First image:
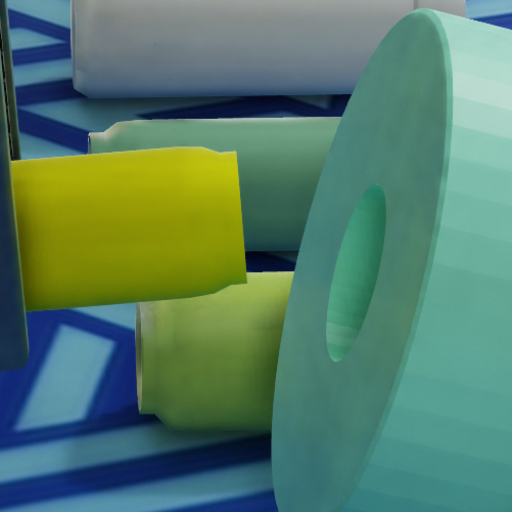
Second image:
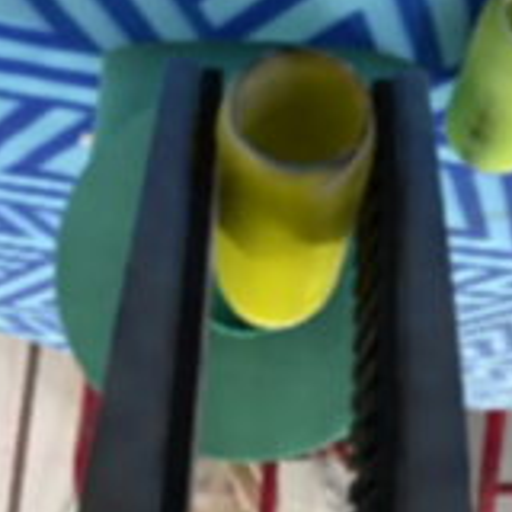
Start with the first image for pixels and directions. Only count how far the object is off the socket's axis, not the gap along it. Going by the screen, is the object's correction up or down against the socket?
The correction is down on the screen.
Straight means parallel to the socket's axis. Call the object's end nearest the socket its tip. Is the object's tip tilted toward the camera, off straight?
Yes.
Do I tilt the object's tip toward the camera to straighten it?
No.
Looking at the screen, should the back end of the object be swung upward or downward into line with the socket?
upward
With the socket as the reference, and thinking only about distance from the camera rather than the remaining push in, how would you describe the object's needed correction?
Closer to the camera
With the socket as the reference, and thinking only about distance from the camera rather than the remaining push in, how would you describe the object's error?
Further from the camera than the target
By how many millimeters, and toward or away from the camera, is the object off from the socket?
5 mm away from the camera.
